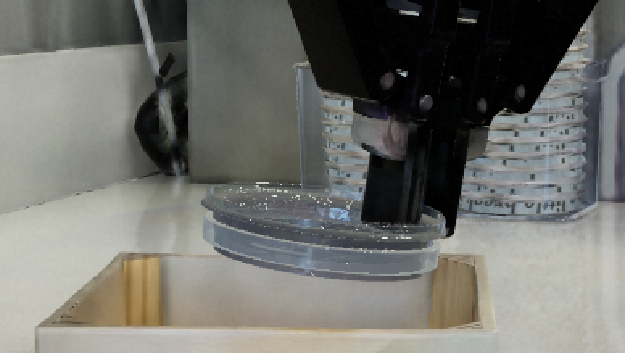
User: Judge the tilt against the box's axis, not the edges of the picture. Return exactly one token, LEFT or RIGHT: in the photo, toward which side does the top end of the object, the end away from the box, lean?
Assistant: RIGHT

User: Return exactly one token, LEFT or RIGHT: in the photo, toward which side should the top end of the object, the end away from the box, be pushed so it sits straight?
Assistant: LEFT

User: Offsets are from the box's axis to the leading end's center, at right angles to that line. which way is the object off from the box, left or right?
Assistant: right
